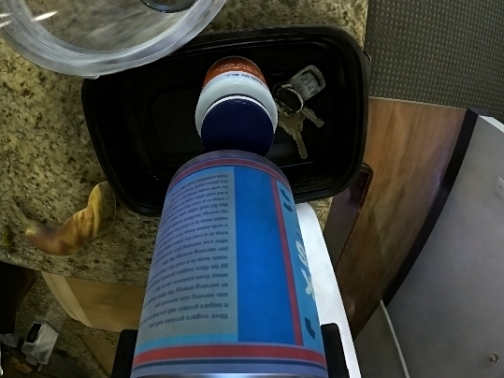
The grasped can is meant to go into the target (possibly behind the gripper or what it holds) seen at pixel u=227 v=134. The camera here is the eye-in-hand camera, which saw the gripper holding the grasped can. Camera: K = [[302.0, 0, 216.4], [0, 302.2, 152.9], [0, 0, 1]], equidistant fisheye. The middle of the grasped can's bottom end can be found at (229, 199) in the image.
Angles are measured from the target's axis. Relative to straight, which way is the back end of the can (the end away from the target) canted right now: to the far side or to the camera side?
Far side
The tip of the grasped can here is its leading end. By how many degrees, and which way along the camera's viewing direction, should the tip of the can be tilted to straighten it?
6° away from the camera
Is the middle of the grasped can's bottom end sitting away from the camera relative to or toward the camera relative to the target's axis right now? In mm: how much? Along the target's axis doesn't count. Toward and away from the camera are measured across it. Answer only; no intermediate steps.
Away, 9 mm
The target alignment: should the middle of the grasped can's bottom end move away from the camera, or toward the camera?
Toward
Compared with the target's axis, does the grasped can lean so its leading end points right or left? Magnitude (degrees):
Left, 1°
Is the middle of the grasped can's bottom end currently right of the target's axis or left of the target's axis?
Right
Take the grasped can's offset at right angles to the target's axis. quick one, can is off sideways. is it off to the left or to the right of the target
to the right
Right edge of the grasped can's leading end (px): (289, 199)
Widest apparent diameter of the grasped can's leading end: 123 px
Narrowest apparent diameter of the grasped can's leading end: 90 px
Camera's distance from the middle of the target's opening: 23.3 cm
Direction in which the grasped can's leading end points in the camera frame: [0.02, -0.57, 0.82]
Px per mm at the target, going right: 1.3
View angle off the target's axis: 25°
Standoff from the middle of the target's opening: 70 mm
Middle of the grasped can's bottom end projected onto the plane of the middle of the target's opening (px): (229, 144)
